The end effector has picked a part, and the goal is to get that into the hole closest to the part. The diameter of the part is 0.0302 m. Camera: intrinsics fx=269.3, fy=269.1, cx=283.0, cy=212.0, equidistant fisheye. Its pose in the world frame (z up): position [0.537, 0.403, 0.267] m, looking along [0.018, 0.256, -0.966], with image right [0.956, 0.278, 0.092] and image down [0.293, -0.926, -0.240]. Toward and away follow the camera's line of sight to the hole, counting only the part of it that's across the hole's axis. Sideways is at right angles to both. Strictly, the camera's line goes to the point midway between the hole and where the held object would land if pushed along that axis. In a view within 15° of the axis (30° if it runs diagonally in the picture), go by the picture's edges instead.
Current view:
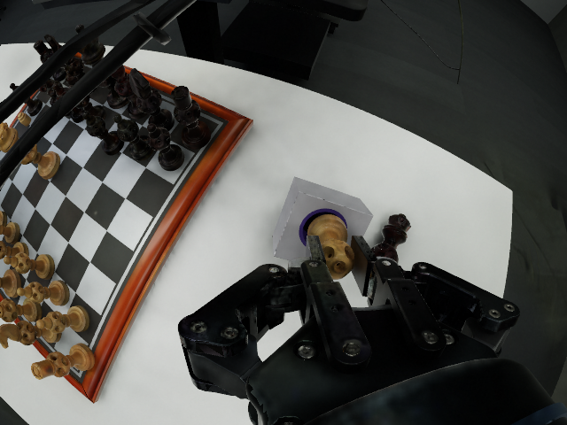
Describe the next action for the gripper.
Tilt the part's tail end 7.0° farther from the camera, pivoting on its leading end. Shift the part 2 mm left. Then push it straight in.

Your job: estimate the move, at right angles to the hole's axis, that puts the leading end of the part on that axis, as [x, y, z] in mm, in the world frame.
[-1.7, -1.1, -0.5]

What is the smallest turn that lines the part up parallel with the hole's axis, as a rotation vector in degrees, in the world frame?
[5, 4, 2]

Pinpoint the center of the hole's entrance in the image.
(323, 231)

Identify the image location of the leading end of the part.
(326, 232)

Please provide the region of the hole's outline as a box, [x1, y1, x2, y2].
[302, 212, 343, 248]

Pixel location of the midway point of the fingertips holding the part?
(332, 250)

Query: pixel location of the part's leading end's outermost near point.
(320, 215)

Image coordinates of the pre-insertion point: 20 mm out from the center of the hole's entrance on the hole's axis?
(328, 244)

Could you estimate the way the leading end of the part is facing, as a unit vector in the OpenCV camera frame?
[0.01, -0.31, 0.95]

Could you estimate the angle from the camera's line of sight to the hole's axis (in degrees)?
30.2°

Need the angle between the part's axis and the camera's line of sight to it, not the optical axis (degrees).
23.8°

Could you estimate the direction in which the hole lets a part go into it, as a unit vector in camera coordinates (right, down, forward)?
[-0.04, -0.41, 0.91]

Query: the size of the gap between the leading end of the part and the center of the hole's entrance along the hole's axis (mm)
4 mm

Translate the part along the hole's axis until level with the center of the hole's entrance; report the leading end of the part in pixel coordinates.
(325, 230)
